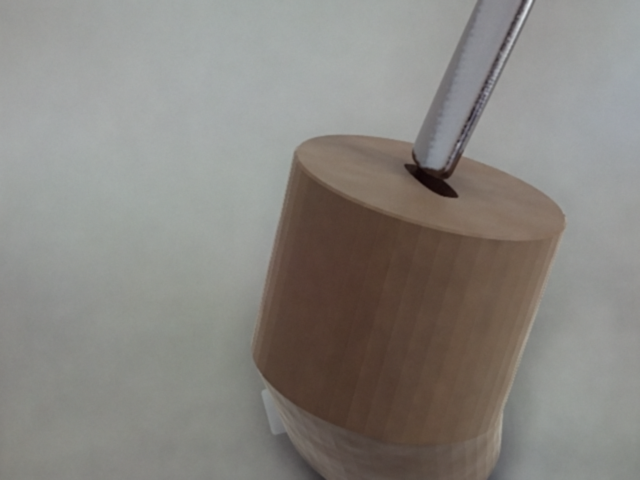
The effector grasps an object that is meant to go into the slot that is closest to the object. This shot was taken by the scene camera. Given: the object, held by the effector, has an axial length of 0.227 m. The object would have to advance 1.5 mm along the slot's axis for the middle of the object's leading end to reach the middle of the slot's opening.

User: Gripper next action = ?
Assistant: Swing the object's tail end 9 degrees left and 5 degrees towards the camera, pivoting on its leading end. Move the object 1 mm right and 3 mm towards the camera. Then slide it straight in.
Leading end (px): (427, 169)
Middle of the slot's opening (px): (430, 180)
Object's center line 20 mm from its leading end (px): (463, 91)
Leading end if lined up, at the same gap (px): (432, 174)
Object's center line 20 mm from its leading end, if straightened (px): (450, 87)
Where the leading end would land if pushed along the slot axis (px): (425, 175)
